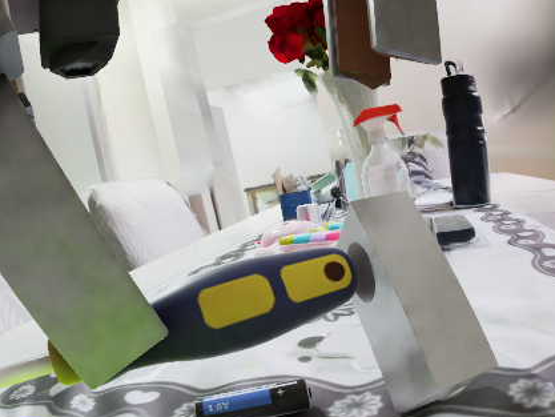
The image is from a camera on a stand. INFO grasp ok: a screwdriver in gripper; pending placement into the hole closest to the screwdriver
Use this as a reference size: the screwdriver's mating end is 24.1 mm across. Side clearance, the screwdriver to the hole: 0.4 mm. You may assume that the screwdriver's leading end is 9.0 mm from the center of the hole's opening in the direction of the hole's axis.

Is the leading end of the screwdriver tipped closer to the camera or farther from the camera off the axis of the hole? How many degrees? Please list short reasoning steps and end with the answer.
If it were straight, the screwdriver would be seen about 69° from end-on
It's seen about 56° from end-on
Its tail end leans 69 - 56 = 13° closer to the camera, so its leading end points farther from the camera
Final answer: 13° farther
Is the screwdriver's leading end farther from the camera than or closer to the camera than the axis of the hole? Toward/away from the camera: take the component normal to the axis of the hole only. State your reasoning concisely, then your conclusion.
Leading end at (343,272), hole at (360,272)
Gap along the axis ≈ 9.0 mm
Pushed straight in, it lands at (364,267)
Its miss has a component of 5.1 px closer to the camera
Scale that way ≈ 1.01 px/mm
Offset = 5.1 / 1.01 = 5.0 mm
Final answer: Closer
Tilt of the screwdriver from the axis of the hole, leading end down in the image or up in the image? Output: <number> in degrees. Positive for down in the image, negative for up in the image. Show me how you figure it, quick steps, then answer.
Leading end at (343,272)
50 mm back along its center line: (223,310)
If it were straight, that would be at (216,305)
The difference has a component of 6.1 px down in the image
At about 2.89 px/mm, that's 6.1 / 2.89 = 2.1 mm
Its tail end leans asin(2.1 / 50) = 2° that way, so its leading end points up in the image
Final answer: -2
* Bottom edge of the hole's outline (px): (368,302)
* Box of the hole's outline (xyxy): [347, 242, 375, 302]
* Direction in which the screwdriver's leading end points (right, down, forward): [0.91, -0.27, 0.32]
